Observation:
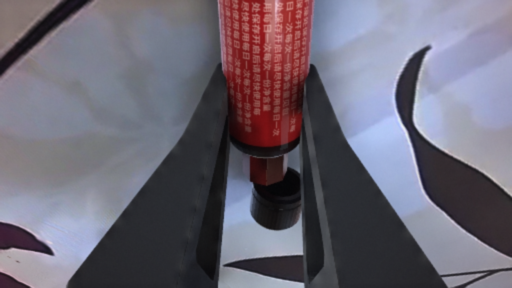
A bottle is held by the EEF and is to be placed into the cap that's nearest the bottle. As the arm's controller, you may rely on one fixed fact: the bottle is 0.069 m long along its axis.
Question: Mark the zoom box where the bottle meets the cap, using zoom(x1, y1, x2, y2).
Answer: zoom(170, 80, 360, 270)
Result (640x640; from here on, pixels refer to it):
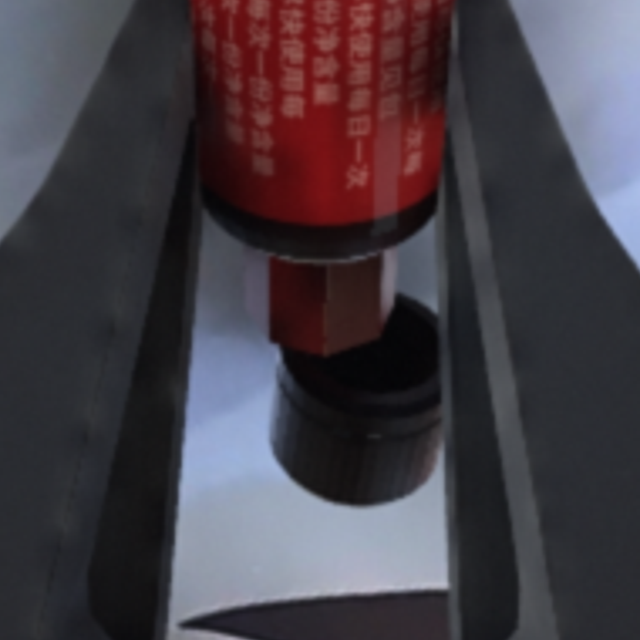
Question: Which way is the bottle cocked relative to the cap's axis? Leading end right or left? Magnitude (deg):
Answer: right, 7 deg
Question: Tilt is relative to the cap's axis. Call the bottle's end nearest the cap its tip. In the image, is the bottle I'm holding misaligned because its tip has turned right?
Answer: Yes
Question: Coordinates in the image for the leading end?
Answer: (319, 304)
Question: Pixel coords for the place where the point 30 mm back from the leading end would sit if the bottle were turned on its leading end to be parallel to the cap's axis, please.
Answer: (361, 59)
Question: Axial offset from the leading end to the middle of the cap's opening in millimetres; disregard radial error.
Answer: 6 mm
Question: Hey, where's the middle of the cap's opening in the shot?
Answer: (372, 342)
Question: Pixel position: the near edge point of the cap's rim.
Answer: (364, 392)
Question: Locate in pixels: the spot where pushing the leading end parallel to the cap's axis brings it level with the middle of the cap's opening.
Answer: (312, 348)
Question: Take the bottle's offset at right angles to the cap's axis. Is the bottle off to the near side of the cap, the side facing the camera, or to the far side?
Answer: near
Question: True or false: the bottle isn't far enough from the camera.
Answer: True
